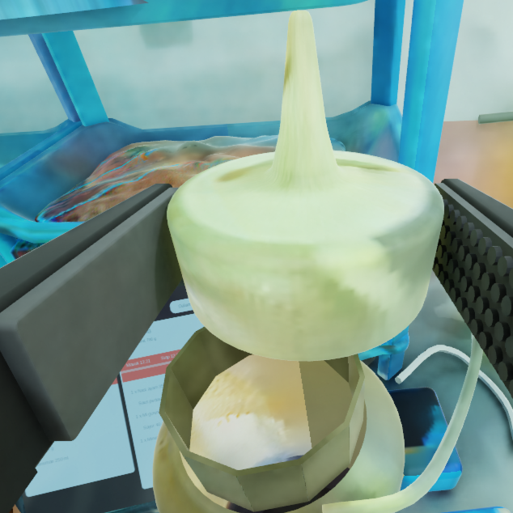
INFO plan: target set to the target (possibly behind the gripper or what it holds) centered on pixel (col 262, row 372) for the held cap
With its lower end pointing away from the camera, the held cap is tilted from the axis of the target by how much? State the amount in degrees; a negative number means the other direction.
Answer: -4
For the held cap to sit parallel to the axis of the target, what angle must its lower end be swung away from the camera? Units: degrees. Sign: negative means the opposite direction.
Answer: 4
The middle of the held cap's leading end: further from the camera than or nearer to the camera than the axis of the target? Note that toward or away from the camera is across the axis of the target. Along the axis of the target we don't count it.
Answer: further
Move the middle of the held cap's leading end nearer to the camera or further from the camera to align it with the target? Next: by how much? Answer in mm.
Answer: nearer, 14.1 mm
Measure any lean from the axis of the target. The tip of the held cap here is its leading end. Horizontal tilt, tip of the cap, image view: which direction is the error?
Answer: Left
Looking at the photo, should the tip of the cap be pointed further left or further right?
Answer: It should be pointed further right.
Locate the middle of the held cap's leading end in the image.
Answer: [307, 277]
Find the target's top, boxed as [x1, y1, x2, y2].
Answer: [161, 302, 364, 476]
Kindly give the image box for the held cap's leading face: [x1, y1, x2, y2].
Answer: [189, 224, 426, 363]
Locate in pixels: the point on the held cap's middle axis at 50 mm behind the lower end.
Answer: [301, 69]
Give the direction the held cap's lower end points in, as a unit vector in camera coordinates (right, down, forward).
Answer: [0.02, 0.79, 0.62]
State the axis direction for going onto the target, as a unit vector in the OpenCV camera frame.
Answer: [0.07, 0.74, 0.67]
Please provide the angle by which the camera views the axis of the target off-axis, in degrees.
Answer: 38 degrees
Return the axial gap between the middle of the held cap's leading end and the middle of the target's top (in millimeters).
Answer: 20.4 mm
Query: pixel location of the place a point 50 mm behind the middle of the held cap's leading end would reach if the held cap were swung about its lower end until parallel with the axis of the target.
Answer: [286, 74]
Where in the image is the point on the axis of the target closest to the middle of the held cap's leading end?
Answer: [249, 323]
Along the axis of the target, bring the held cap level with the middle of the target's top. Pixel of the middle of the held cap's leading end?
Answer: [312, 326]
